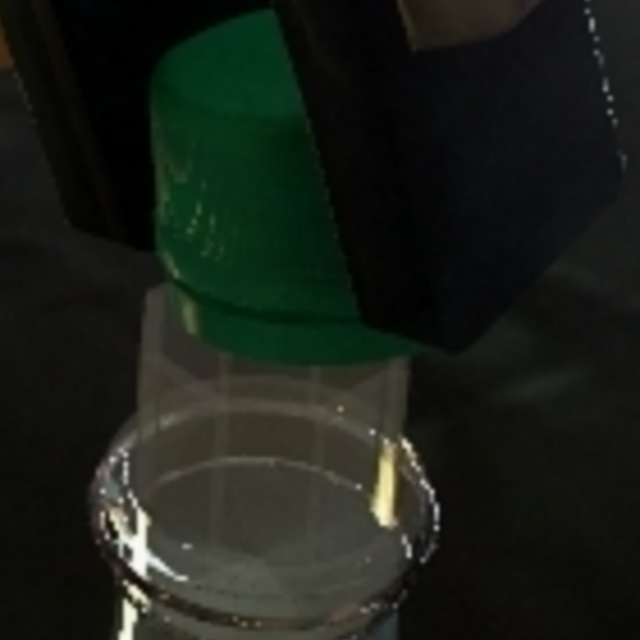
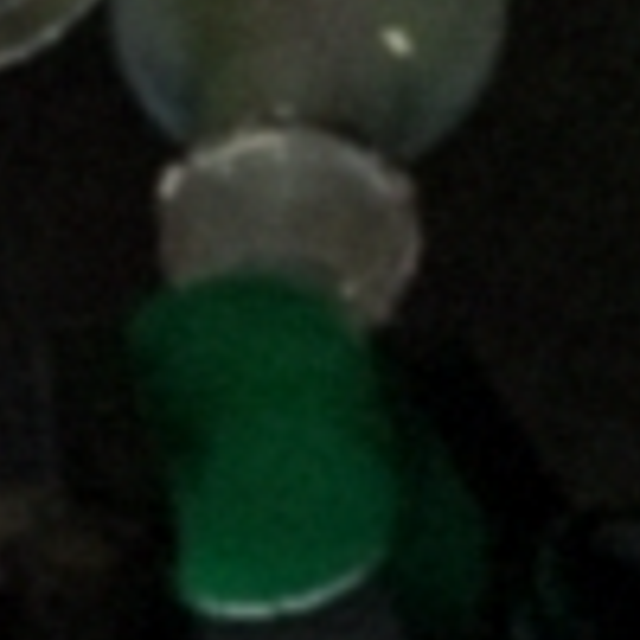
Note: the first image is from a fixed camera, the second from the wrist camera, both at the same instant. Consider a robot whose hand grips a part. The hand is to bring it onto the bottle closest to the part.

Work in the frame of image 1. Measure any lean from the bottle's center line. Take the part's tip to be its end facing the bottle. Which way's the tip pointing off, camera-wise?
Toward the camera.

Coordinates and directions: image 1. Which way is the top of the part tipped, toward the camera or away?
away

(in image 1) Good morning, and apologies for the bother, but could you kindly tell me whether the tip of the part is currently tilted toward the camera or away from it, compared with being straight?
Toward

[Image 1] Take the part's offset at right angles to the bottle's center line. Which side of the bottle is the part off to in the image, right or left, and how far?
Right, 4.6 mm

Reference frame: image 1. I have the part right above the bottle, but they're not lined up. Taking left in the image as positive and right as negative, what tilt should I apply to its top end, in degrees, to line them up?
-8°

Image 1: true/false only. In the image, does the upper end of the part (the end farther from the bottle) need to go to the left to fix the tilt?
false

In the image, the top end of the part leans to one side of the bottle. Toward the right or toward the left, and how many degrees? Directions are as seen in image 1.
Toward the left, 8°
